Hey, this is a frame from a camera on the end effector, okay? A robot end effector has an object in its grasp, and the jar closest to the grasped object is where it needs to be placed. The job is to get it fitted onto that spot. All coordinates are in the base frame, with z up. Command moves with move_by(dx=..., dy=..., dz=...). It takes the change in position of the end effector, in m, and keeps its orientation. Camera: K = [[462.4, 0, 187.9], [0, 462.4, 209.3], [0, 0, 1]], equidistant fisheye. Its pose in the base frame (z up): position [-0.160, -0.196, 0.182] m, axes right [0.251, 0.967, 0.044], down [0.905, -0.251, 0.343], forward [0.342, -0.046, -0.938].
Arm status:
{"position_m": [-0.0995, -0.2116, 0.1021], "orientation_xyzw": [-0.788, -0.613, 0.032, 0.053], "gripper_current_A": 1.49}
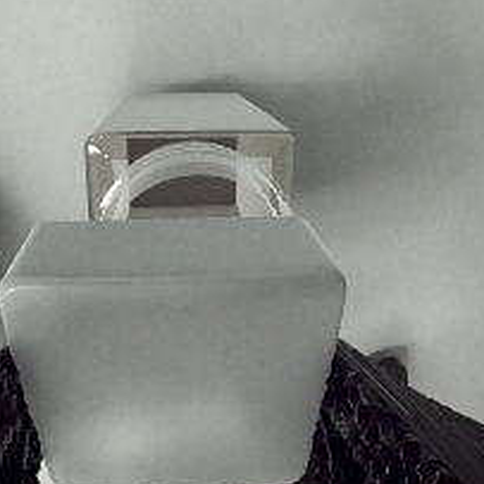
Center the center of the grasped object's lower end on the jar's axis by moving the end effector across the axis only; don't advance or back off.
move_by(dx=-0.0100, dy=0.0092, dz=0.0000)

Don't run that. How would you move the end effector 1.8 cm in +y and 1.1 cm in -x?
move_by(dx=-0.0110, dy=0.0180, dz=0.0000)
